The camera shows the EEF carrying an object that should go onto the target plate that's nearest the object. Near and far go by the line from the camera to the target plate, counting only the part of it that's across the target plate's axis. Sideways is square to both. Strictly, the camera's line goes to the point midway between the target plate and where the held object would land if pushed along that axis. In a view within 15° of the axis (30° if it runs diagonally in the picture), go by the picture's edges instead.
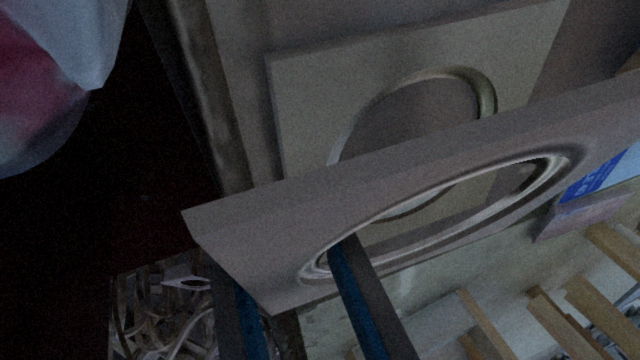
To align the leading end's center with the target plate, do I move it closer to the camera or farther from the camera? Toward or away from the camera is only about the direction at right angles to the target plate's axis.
Farther
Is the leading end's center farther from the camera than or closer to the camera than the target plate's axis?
Closer
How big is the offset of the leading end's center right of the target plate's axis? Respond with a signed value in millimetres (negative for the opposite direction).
-13
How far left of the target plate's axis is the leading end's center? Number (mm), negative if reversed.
13
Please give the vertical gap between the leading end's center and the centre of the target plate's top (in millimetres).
45
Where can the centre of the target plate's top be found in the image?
(413, 156)
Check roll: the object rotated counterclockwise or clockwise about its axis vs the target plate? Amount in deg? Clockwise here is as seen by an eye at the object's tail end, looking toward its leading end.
4 deg counterclockwise
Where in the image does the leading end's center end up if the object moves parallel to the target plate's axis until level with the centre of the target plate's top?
(364, 144)
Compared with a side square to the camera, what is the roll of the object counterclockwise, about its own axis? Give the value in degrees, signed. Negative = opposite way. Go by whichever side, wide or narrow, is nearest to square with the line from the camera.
-23
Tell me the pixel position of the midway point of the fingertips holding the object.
(286, 261)
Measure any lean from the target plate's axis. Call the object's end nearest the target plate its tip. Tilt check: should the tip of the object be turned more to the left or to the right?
left
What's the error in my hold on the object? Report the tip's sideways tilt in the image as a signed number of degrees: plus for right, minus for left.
12°
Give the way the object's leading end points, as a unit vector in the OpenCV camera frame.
[-0.34, -0.85, 0.41]
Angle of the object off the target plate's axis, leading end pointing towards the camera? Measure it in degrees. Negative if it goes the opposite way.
15
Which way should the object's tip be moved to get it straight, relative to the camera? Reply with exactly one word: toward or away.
away
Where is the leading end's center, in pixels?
(422, 220)
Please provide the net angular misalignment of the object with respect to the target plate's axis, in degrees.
19
